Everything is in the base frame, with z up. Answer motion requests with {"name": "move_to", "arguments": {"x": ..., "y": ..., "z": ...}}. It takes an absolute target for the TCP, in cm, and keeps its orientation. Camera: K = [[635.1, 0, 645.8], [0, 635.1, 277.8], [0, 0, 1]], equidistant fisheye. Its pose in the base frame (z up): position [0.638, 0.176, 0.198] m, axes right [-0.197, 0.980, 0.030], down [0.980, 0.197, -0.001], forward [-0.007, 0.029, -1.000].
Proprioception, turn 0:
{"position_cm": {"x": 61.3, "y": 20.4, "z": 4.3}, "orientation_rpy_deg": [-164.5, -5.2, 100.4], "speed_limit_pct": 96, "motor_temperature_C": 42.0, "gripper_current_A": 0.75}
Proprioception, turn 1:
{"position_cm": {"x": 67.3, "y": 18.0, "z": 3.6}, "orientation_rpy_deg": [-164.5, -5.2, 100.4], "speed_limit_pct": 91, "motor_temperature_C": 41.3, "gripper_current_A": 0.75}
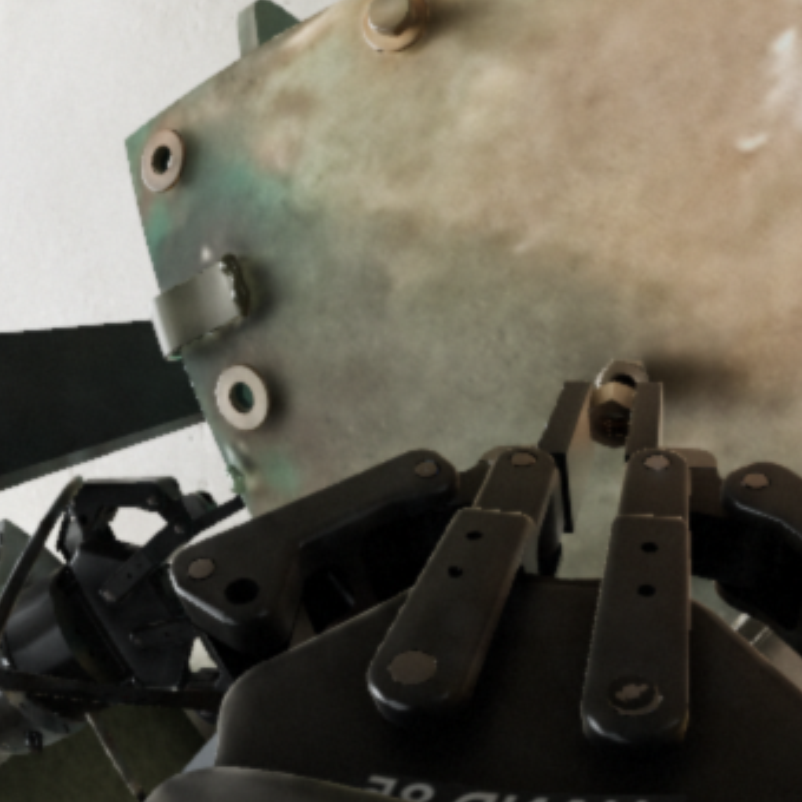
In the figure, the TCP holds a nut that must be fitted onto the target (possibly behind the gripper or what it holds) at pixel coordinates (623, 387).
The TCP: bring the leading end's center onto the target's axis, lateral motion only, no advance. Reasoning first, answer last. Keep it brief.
Now at {"x": 67.3, "y": 18.0, "z": 3.6}
Move by {"x": -0.2, "y": 0.2, "z": 0.0}
x: 67.3 - 0.2 = 67.1
y: 18.0 + 0.2 = 18.2
z: 3.6 + 0.0 = 3.6
So: {"name": "move_to", "arguments": {"x": 67.1, "y": 18.2, "z": 3.6}}
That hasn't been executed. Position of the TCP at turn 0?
{"x": 61.3, "y": 20.4, "z": 4.3}
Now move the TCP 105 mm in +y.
{"name": "move_to", "arguments": {"x": 67.3, "y": 28.5, "z": 3.6}}
